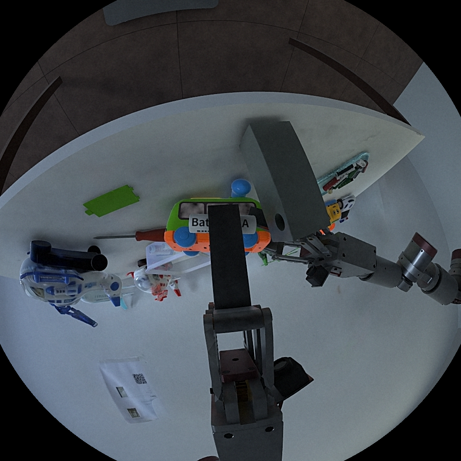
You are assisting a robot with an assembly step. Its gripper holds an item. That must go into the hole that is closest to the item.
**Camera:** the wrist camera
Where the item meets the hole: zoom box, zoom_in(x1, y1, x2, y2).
zoom_in(170, 130, 320, 280)
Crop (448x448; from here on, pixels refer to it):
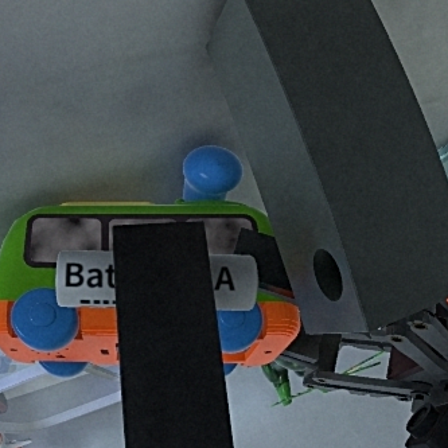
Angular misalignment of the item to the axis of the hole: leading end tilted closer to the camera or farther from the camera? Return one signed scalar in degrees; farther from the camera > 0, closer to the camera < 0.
-5
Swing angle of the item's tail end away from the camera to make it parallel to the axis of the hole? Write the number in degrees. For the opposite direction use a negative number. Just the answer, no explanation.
-5
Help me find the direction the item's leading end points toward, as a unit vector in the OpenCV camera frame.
[0.99, 0.02, 0.10]
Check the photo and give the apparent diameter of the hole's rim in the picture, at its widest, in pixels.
55 px
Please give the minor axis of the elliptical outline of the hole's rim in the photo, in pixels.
25 px
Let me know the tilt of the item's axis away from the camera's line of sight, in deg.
76°
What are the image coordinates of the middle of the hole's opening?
[327, 275]
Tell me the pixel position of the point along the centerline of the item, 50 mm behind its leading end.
[59, 278]
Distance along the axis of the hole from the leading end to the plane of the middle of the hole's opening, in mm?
22 mm
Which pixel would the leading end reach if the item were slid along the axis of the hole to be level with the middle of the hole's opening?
[327, 260]
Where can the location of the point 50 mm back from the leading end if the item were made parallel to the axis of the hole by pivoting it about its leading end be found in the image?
[67, 344]
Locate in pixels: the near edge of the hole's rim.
[340, 271]
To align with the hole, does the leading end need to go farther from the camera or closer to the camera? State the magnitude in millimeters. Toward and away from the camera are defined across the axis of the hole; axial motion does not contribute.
farther, 3 mm
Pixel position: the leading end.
[256, 283]
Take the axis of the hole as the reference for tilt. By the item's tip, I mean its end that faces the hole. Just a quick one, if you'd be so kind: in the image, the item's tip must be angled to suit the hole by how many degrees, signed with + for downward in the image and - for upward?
-19°
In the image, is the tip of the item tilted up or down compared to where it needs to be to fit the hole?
down
